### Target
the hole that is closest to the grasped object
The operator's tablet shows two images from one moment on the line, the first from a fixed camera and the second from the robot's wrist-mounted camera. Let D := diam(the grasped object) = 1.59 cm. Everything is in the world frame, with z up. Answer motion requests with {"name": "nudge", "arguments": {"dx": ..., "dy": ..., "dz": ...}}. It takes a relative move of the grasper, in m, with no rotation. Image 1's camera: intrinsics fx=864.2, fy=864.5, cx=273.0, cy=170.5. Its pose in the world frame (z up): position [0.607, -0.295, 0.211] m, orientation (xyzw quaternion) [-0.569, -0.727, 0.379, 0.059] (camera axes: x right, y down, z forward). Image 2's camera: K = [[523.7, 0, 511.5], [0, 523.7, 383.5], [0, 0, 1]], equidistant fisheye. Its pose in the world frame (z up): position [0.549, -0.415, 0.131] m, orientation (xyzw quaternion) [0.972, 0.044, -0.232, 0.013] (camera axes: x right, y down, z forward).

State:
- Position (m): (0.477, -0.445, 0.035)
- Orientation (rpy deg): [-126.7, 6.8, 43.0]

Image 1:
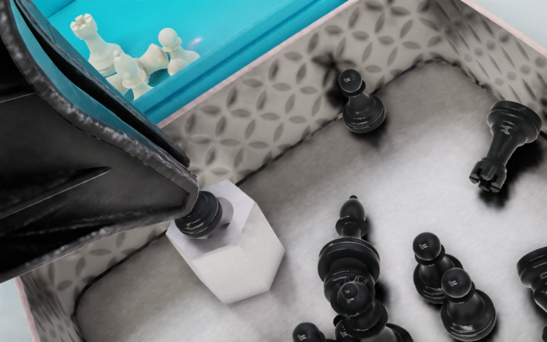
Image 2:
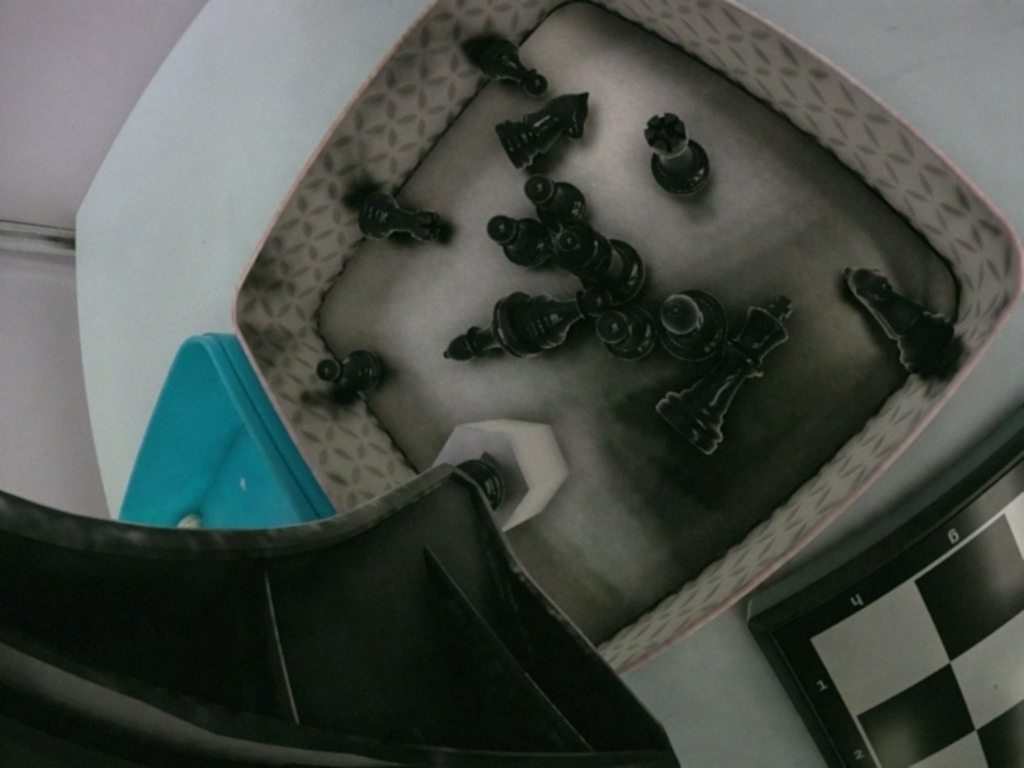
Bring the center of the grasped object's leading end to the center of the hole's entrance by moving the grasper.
{"name": "nudge", "arguments": {"dx": -0.002, "dy": 0.001, "dz": -0.002}}

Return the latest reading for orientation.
[-126.7, 6.8, 43.0]
